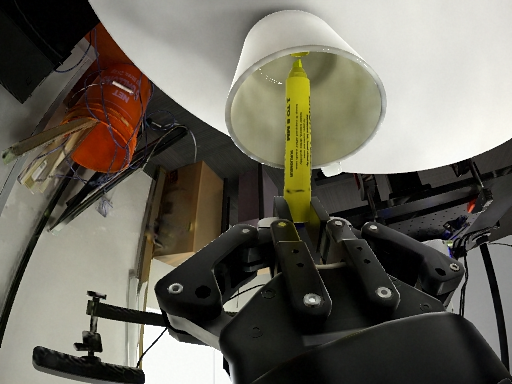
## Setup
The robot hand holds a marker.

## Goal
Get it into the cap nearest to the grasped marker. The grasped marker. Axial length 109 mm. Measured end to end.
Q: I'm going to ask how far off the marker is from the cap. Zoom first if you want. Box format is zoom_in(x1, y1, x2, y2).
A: zoom_in(230, 10, 330, 110)
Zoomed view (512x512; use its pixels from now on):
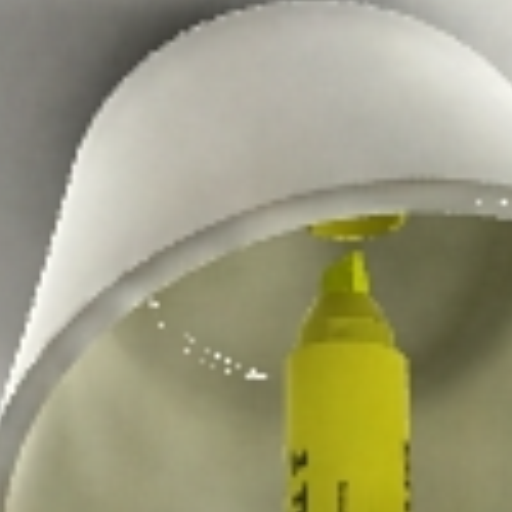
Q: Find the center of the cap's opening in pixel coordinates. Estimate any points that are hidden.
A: [347, 216]
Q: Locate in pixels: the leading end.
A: [346, 253]
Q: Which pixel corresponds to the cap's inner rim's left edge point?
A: [293, 216]
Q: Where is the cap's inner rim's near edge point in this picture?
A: [346, 194]
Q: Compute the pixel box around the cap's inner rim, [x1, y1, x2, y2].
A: [293, 194, 401, 237]
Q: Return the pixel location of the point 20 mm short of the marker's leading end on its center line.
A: [349, 389]
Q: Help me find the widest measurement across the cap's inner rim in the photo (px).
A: 107
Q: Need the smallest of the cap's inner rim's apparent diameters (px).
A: 43
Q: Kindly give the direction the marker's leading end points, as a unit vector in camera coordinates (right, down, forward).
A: [0.01, -1.00, -0.08]
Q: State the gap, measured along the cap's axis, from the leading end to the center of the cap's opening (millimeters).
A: 7
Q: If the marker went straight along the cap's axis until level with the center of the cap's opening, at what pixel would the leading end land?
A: [344, 209]
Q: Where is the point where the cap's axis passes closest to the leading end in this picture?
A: [348, 259]
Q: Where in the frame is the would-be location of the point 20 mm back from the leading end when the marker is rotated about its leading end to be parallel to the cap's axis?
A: [349, 391]
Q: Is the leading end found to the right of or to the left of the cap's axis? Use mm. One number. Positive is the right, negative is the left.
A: 0
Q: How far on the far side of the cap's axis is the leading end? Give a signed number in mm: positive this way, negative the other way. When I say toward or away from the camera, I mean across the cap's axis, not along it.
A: -2
